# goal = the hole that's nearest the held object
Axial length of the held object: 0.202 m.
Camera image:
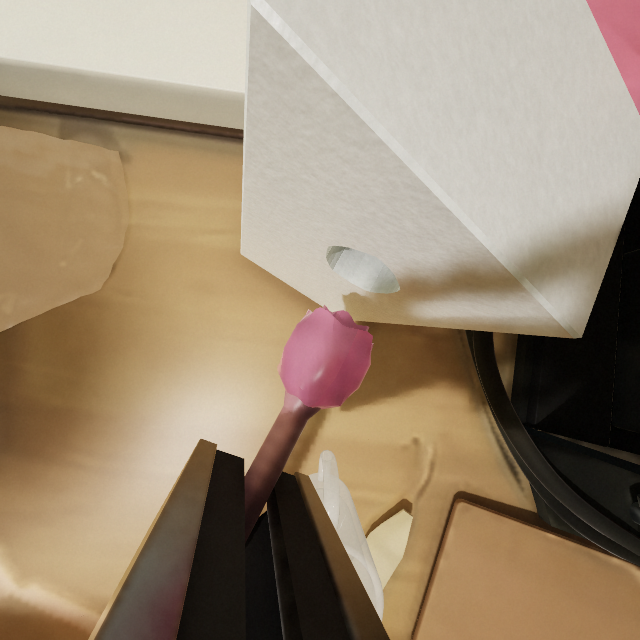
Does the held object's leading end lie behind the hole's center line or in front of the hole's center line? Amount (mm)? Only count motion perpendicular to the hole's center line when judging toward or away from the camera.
0 mm
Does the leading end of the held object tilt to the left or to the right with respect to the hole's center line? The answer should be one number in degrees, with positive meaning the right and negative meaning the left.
0
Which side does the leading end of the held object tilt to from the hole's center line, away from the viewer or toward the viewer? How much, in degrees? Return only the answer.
toward, 1°
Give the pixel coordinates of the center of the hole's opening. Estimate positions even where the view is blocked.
(360, 272)
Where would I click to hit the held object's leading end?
(346, 317)
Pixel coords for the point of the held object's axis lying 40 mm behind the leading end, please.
(266, 468)
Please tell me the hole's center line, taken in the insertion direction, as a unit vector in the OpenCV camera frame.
[0.48, -0.87, 0.14]
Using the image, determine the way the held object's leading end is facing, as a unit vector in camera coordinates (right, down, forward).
[0.47, -0.87, 0.13]
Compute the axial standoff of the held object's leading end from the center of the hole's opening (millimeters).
12 mm
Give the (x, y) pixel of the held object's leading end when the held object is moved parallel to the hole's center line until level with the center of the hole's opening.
(367, 276)
